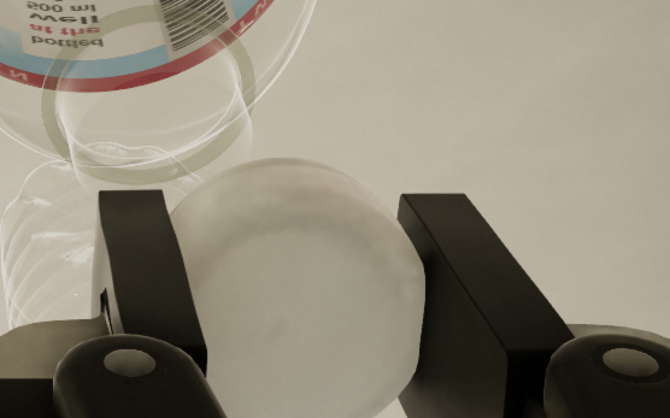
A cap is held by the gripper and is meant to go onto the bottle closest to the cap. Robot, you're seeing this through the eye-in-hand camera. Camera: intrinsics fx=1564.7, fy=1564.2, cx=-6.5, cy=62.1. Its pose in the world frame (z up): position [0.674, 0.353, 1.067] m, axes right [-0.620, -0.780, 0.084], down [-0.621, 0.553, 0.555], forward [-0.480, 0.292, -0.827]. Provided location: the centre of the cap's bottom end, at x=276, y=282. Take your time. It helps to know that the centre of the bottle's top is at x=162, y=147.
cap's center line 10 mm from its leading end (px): x=295, y=319
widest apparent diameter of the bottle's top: 184 px
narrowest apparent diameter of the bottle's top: 143 px
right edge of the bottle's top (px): x=251, y=119
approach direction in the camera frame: [-0.08, -0.56, 0.83]
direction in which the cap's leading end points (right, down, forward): [-0.01, -0.24, 0.97]
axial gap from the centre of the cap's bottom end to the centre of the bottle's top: 28.0 mm
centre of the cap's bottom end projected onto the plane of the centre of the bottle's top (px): x=223, y=128
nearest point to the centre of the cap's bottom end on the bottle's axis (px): x=207, y=303
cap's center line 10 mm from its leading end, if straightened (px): x=299, y=348
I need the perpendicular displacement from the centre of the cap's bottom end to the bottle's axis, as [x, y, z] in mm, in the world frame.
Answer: [2.7, 7.2, 0.0]
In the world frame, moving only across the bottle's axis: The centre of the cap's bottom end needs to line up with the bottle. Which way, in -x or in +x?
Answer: +x
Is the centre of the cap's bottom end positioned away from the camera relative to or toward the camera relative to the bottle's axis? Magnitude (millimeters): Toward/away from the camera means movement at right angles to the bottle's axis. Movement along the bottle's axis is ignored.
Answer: 0.0 mm
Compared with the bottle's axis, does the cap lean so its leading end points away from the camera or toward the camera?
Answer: away
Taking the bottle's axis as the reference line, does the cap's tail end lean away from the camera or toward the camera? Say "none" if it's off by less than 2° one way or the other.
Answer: toward
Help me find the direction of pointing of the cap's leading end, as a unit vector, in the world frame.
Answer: [-0.31, 0.16, -0.94]
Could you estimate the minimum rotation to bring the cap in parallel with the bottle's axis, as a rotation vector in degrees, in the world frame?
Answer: [-9, -18, 0]
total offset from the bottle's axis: 7.7 mm
